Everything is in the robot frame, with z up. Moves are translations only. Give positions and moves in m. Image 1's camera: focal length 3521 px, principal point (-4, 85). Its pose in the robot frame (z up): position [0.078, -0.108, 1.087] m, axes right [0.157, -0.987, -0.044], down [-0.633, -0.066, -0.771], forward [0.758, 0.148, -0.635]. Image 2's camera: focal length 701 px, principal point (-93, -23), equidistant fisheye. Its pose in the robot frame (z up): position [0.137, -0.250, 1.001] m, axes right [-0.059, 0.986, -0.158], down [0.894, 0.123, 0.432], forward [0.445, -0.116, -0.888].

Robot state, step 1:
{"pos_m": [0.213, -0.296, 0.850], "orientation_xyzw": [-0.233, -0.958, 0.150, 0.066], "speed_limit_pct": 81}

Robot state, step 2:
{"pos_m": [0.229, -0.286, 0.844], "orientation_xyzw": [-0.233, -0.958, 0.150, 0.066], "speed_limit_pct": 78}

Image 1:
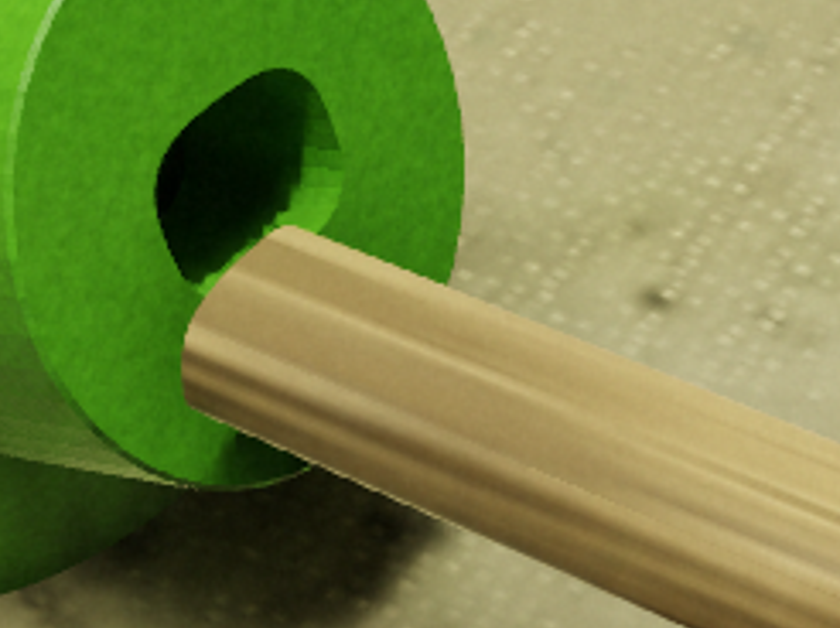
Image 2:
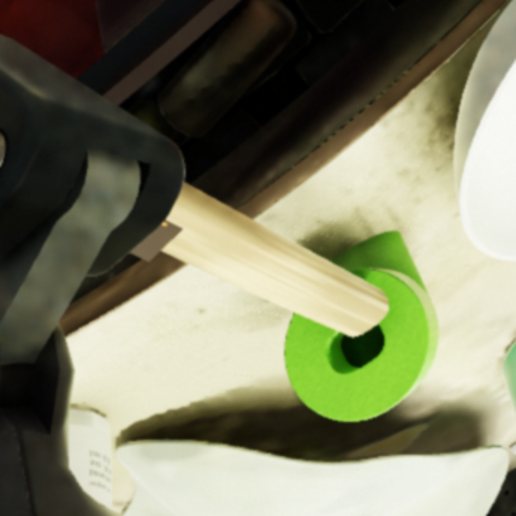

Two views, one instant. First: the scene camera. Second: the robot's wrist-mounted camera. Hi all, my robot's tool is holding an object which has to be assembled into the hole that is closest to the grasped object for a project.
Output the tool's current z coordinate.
0.844
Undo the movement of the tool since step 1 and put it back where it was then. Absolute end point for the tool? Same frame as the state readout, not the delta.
[0.213, -0.296, 0.850]
